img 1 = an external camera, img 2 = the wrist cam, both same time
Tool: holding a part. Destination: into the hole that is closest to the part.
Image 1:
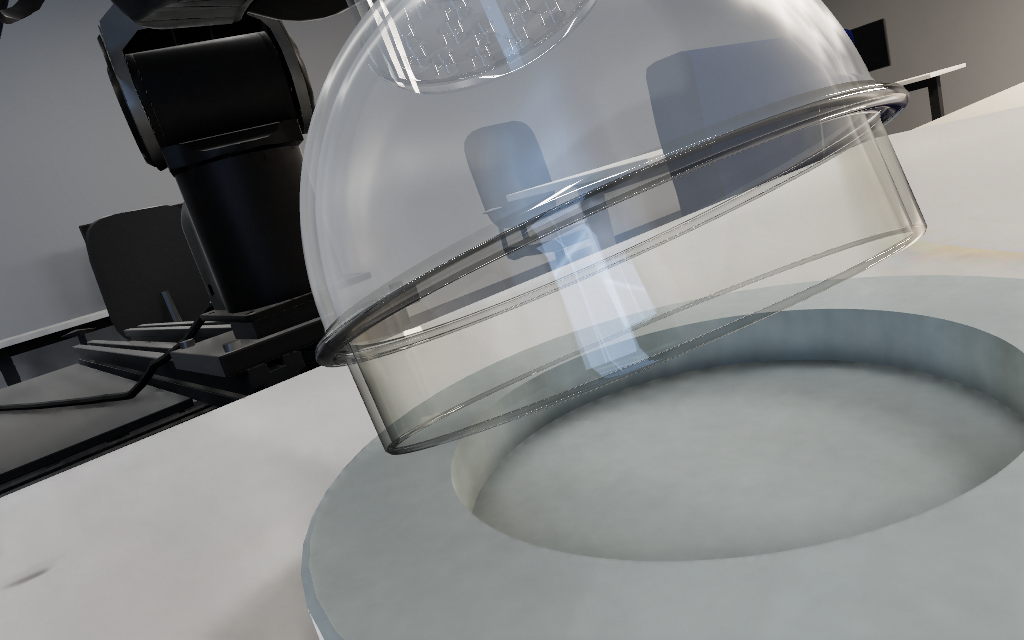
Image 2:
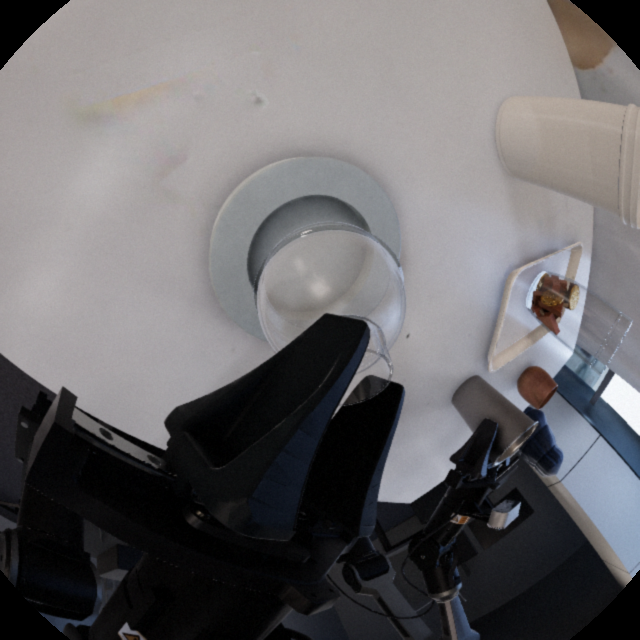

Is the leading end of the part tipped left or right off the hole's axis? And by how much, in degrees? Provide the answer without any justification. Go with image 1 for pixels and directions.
right, 10°

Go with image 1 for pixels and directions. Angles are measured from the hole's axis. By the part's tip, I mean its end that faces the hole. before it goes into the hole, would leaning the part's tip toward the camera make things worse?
yes

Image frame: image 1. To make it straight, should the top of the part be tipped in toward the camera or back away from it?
It should be tipped 12 degrees in toward the camera.

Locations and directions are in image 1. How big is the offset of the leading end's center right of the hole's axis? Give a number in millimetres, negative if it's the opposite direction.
-8.6

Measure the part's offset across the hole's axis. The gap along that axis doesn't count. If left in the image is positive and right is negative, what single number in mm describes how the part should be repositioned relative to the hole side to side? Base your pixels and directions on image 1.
-8.6 mm

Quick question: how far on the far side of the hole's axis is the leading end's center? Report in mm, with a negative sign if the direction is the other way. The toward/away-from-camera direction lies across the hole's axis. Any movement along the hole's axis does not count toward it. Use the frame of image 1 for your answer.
-5.8
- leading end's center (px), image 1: (634, 343)
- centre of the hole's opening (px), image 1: (704, 394)
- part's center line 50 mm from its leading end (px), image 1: (505, 48)
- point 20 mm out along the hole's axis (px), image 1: (678, 277)
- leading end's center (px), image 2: (327, 282)
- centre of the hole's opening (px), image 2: (314, 261)
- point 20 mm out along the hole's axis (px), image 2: (325, 273)
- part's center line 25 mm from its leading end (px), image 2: (332, 307)
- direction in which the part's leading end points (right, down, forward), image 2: [-0.09, -0.65, 0.76]
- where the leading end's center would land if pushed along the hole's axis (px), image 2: (320, 274)
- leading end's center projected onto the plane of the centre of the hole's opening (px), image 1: (653, 419)
